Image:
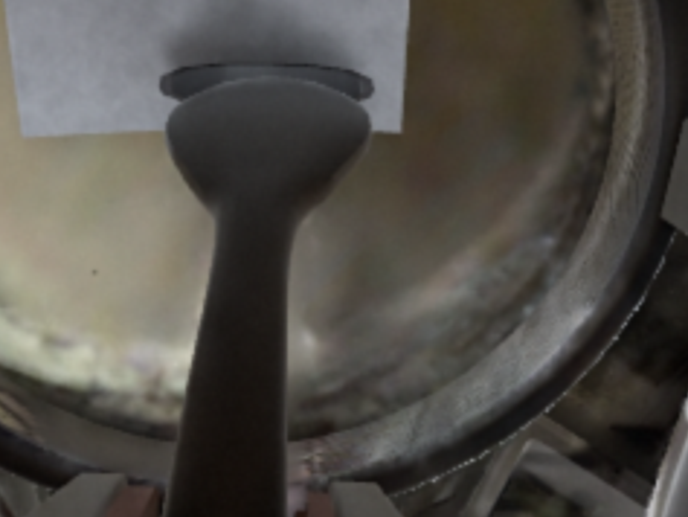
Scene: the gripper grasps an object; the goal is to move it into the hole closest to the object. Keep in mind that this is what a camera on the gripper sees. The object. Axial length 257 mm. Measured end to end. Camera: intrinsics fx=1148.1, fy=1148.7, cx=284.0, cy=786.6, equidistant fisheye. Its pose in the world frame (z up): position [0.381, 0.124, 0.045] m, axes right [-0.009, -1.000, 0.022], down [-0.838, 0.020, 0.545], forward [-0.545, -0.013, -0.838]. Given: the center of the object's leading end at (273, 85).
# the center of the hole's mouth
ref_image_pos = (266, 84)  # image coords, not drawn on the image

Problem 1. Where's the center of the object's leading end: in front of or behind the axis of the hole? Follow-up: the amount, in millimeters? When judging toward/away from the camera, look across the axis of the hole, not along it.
0.0 mm

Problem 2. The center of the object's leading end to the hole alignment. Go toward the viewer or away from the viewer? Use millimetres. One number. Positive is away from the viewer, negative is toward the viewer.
0.0

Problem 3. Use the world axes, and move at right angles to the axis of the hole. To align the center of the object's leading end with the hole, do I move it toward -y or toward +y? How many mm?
+y, 1.6 mm

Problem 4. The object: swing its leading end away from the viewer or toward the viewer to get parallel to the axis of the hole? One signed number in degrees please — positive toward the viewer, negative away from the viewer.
5

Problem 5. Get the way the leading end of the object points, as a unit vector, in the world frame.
[0.31, -0.04, -0.95]

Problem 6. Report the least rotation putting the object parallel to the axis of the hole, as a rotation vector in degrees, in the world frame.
[0, -5, 0]

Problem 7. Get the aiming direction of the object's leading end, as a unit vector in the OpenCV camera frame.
[0.02, -0.78, 0.63]

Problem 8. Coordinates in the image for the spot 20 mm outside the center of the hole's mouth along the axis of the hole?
(262, 120)

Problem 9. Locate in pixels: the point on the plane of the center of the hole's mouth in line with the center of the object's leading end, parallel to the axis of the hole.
(273, 85)
